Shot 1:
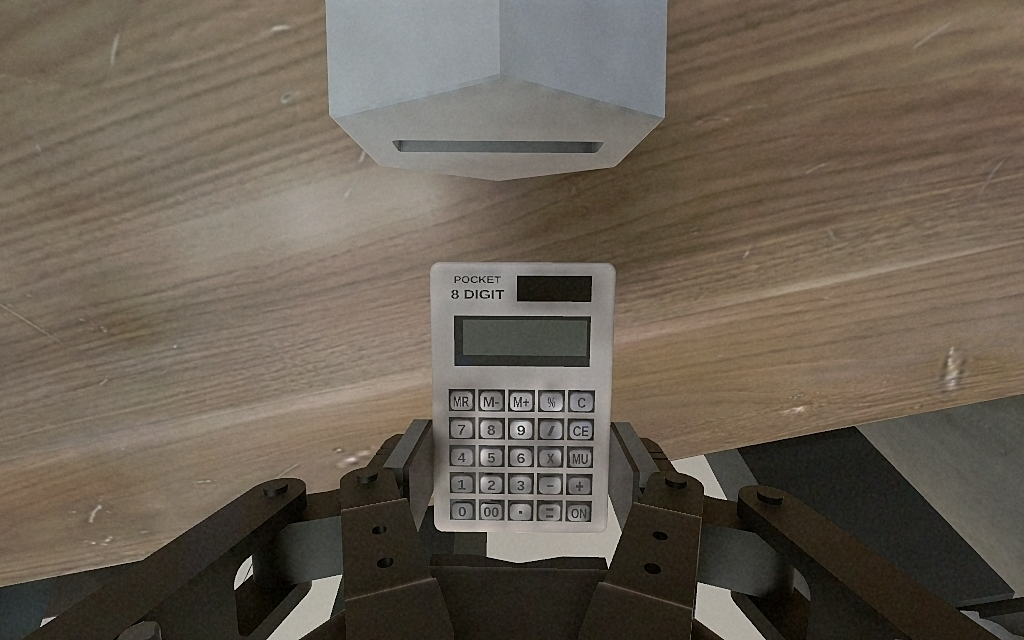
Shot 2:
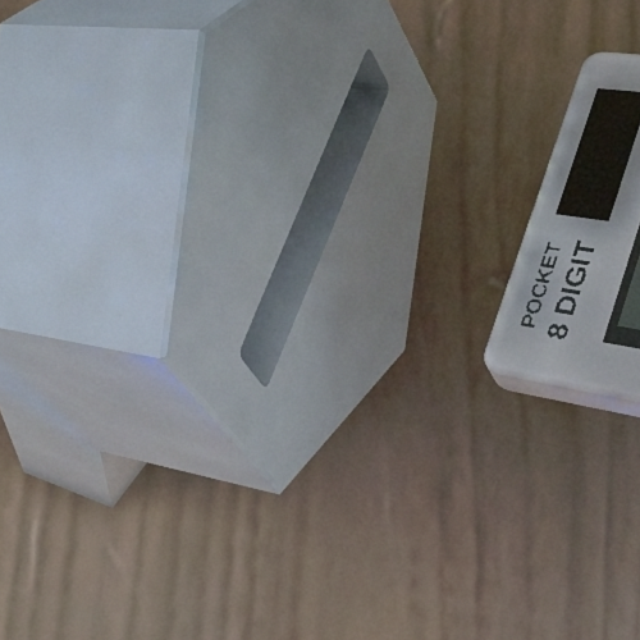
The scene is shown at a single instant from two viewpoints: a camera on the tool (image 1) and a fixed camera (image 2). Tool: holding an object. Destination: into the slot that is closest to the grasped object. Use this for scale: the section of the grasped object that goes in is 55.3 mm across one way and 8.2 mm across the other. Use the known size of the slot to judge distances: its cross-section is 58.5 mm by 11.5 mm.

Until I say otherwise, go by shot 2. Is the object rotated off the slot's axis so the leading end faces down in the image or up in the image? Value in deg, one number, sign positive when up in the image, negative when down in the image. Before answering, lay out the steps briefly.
Leading end at (538, 214)
10 mm back along its center line: (606, 223)
If it were straight, that would be at (605, 221)
The difference has a component of 1.7 px down in the image
At about 6.86 px/mm, that's 1.7 / 6.86 = 0.2 mm
Its back end leans asin(0.2 / 10) = 1° that way, so its leading end points up in the image
So: 1
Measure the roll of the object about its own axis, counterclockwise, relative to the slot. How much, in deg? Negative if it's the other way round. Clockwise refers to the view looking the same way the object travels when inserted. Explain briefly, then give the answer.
Across its leading end, its midline runs from (484, 375) to (589, 64)
Matched to the slot, that would run from (482, 371) to (591, 70)
So it's rolled about 3° counterclockwise
So: 3
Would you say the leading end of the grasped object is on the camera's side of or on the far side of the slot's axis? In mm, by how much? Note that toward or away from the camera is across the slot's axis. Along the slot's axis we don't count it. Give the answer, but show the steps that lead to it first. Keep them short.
Shot 2: leading end at (538, 214), slot at (318, 213)
Shot 1: leading end at (522, 262), slot at (498, 146)
Let g be the gap along the axis, d the offset away from shot 2's camera, and s the offset downward in shot 2
s ≈ -3.4 mm
In shot 2 it looks 32.5 mm out along the axis: 0.88 g + 0.47 d = 32.5
In shot 1 it looks 7.1 mm across the axis (right is positive): 0.51 d - 0.86 s = 7.1
Solving: g = 32.6 mm, d = 8.2 mm
So: Far side, 8.2 mm
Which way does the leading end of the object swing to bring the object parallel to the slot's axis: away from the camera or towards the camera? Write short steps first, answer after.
Leading end at (538, 214)
10 mm back along its center line: (606, 223)
If it were straight, that would be at (605, 221)
The difference has a component of 0.7 px away from the camera
At about 2.23 px/mm, that's 0.7 / 2.23 = 0.3 mm
Its back end leans asin(0.3 / 10) = 2° that way, so its leading end points towards the camera
So: Away
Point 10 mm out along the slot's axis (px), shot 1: (498, 182)
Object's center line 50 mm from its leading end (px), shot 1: (521, 422)
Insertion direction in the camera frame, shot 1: [0.00, -1.00, -0.08]
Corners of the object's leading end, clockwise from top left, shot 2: (584, 49), (594, 78), (491, 386), (477, 364)
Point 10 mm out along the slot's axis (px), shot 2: (375, 219)
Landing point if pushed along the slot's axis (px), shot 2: (345, 194)
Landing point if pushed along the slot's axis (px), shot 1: (522, 152)
